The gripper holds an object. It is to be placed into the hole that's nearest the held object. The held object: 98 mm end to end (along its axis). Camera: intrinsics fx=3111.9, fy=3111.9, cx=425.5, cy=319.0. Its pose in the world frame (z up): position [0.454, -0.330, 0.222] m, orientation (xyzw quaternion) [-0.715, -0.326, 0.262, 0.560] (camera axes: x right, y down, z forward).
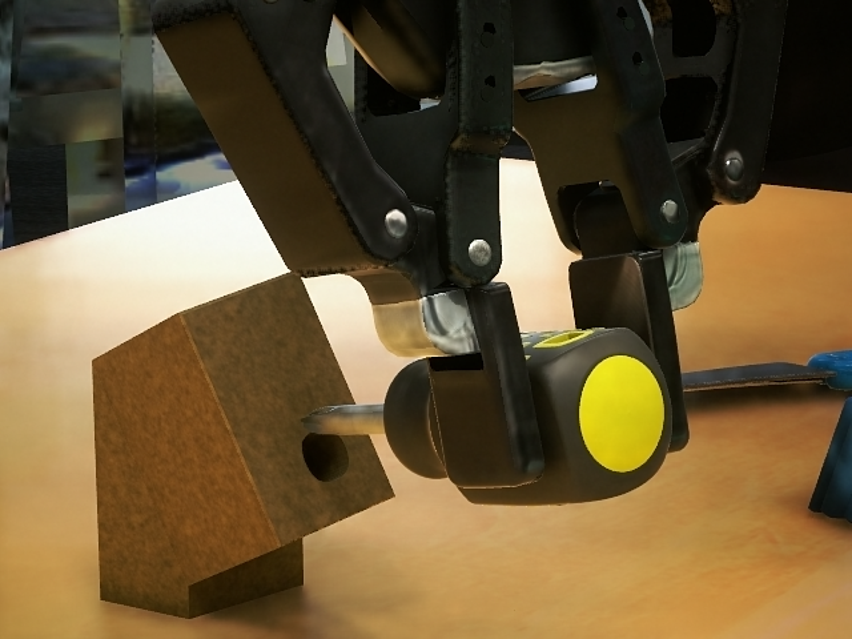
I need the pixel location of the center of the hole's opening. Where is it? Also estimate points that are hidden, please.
(325,454)
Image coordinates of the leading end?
(305,421)
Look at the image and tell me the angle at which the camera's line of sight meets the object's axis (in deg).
36.8°
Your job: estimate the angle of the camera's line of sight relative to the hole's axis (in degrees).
37.2°
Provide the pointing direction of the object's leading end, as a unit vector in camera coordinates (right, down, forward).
[-0.63, 0.04, 0.78]
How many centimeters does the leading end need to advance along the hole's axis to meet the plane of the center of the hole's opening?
1.04 cm
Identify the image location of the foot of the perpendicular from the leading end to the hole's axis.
(352,442)
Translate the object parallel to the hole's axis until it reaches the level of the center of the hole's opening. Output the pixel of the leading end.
(278,434)
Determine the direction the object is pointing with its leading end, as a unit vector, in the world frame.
[-0.98, 0.01, -0.22]
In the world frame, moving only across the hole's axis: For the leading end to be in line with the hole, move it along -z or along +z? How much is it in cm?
-z, 0.58 cm
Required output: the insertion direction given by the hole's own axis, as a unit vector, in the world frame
[-0.89, 0.00, -0.45]
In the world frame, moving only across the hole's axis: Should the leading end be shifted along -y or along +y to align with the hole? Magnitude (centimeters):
+y, 1.00 cm
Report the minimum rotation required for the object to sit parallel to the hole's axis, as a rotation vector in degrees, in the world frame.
[0, -14, 0]
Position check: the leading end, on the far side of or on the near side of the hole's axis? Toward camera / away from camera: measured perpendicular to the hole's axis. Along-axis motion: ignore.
Near side
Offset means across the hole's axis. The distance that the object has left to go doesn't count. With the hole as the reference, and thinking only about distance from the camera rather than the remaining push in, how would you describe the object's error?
Closer to the camera than the target
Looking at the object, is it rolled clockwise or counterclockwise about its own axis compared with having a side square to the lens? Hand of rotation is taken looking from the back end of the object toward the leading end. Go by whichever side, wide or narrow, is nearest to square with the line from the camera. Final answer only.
Counterclockwise
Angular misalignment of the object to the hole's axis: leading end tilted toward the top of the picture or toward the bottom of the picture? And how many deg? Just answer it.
Up, 14.0°
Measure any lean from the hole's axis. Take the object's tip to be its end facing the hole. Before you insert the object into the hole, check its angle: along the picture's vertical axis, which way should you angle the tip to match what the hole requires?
Down
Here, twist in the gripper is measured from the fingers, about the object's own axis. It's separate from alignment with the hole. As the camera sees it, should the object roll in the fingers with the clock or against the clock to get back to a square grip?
with the clock
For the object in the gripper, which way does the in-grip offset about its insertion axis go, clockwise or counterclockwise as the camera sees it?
counterclockwise
